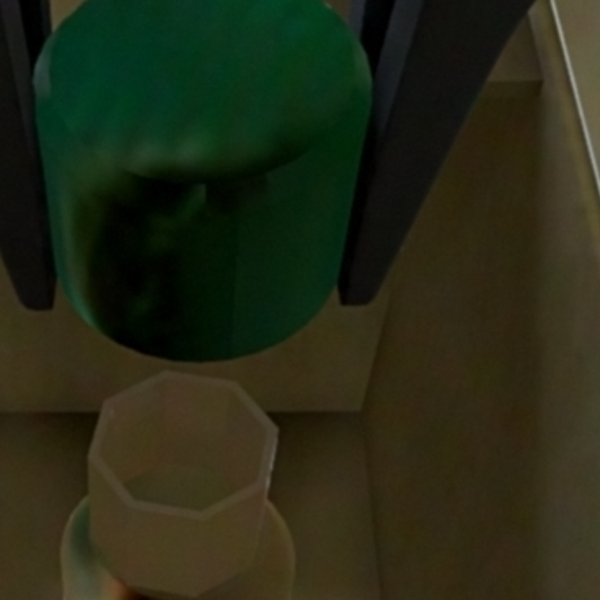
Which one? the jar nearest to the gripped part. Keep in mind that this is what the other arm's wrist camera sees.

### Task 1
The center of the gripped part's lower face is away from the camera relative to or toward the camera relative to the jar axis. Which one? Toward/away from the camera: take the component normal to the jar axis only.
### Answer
toward
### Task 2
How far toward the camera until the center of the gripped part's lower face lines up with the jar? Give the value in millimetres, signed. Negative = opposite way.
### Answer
-3.8
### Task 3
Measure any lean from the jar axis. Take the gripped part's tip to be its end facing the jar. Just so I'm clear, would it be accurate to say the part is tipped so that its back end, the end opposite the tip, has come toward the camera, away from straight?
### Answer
Yes
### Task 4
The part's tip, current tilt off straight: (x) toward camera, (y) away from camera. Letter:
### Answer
y
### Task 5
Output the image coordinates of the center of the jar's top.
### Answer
(183, 441)
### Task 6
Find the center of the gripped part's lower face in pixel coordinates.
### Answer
(197, 244)
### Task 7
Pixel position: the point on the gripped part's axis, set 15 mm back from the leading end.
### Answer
(202, 135)
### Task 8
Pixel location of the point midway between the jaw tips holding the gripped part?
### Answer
(194, 280)
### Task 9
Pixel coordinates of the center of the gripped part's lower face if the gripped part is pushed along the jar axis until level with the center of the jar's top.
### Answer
(181, 463)
